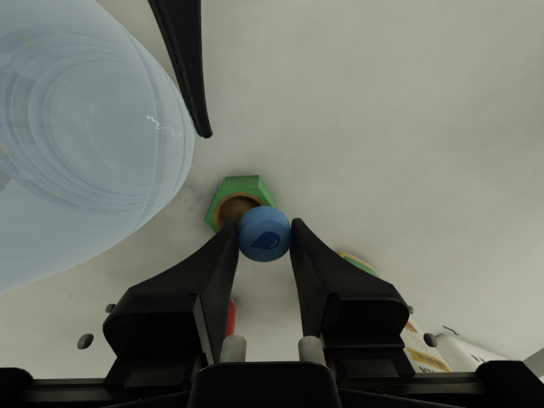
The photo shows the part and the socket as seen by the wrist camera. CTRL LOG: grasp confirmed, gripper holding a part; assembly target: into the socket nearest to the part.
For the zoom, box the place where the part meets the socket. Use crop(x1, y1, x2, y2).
crop(190, 160, 330, 300)
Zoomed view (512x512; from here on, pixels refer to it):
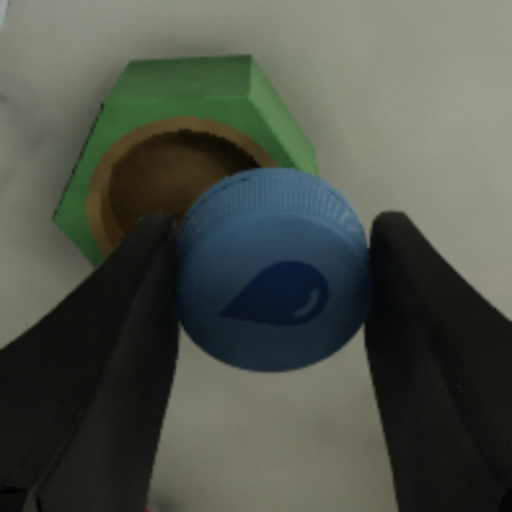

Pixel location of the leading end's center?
(271, 251)

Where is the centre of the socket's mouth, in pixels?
(189, 212)

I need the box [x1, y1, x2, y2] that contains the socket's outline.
[100, 130, 276, 287]

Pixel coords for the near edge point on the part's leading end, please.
(281, 166)

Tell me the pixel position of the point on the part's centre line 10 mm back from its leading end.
(273, 286)

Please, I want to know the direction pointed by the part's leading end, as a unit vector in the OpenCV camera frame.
[-0.06, -0.43, 0.90]

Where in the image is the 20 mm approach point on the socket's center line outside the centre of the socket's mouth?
(177, 269)

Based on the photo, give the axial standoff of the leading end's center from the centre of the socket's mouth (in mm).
13.8

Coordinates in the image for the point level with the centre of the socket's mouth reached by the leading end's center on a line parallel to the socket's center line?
(270, 213)

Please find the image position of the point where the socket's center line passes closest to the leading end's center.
(181, 250)

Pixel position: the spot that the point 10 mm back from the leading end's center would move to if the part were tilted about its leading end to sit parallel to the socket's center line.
(272, 283)

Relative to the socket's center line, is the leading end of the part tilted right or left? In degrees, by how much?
1 degree left
